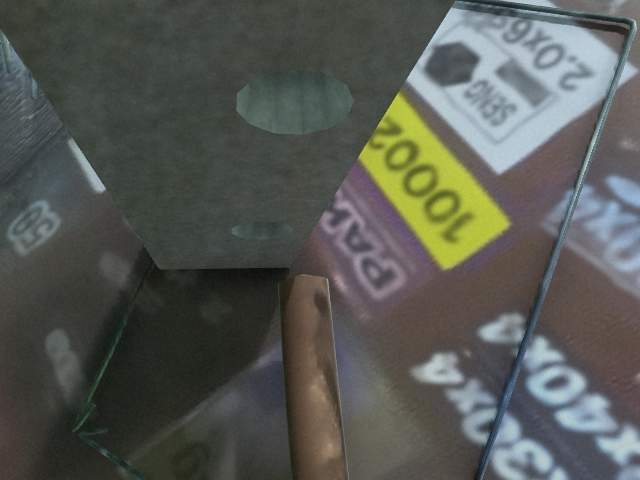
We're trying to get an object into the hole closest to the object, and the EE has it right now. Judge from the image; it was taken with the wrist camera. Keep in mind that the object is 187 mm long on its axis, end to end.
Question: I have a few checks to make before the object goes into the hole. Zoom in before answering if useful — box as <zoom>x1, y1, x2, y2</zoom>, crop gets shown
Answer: <zoom>160, 100, 500, 440</zoom>
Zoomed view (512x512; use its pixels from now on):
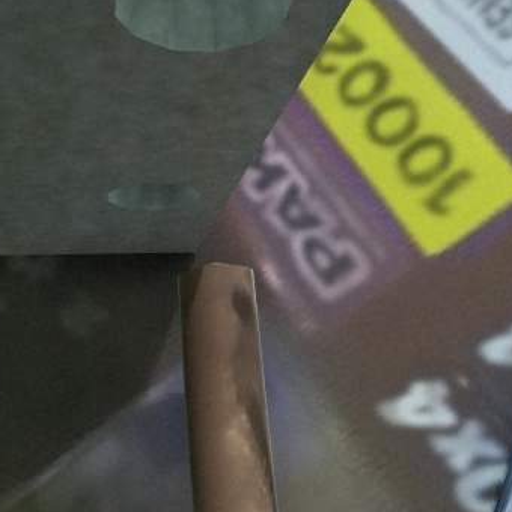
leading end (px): [216, 262]
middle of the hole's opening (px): [154, 197]
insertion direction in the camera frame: [-0.06, -0.96, 0.27]
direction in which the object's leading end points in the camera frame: [-0.07, -0.96, 0.27]
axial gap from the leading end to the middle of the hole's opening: 9.0 mm
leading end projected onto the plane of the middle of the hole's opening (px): [214, 215]
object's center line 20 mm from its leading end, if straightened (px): [221, 372]
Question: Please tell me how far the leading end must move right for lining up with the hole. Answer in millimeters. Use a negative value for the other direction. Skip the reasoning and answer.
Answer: -10.6
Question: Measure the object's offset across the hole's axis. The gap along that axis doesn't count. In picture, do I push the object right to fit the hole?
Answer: No
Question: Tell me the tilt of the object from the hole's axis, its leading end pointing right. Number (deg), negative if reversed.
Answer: -0.5
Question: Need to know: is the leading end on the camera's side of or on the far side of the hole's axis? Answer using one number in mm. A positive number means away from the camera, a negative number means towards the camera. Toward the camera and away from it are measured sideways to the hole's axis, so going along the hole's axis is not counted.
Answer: +13.4
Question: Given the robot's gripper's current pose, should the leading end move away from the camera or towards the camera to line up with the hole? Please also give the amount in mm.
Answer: 13.4 mm towards
